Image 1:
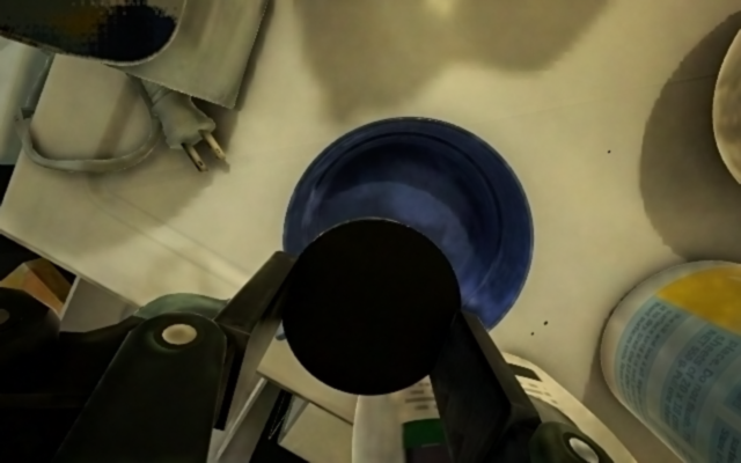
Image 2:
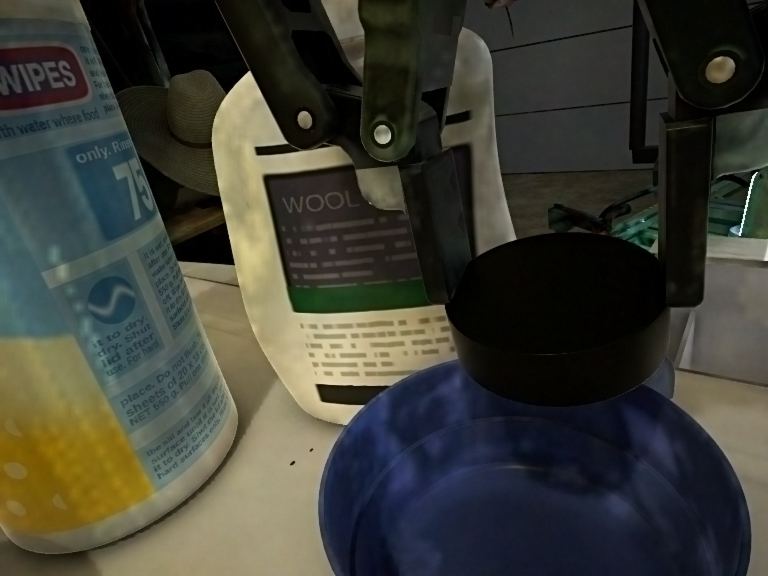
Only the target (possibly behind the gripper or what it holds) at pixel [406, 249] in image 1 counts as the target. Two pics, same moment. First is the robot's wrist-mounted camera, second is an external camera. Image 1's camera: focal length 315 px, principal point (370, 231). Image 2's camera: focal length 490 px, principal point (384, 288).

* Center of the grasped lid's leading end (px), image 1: (369, 294)
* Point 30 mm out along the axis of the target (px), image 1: (413, 272)
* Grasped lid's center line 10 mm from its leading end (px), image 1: (371, 304)
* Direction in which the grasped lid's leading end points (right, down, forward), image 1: [-0.05, -0.09, 0.99]
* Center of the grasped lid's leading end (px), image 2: (554, 332)
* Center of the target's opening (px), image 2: (509, 462)
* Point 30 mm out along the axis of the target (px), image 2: (501, 372)
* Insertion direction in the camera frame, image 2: [0.18, 0.89, 0.42]
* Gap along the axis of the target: 36.3 mm
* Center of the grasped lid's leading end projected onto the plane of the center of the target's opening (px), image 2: (559, 444)
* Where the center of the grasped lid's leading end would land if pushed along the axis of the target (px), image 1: (372, 260)
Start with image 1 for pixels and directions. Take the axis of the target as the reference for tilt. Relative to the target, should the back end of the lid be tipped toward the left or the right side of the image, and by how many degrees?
Toward the left side, 5 degrees
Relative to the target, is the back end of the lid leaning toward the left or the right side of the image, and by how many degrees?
Toward the right side, 5 degrees
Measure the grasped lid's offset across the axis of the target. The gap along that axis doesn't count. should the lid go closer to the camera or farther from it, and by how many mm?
closer to the camera, 3.7 mm
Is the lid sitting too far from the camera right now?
Yes
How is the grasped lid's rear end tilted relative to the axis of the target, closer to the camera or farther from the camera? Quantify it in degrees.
Closer, 6°
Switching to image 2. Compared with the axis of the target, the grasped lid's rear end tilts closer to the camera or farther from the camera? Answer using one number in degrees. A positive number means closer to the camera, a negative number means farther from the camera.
7
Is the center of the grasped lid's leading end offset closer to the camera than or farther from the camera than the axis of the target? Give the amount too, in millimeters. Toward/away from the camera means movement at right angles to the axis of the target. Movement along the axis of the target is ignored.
Farther, 7.2 mm
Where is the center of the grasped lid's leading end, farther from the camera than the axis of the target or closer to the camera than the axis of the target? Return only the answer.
Farther
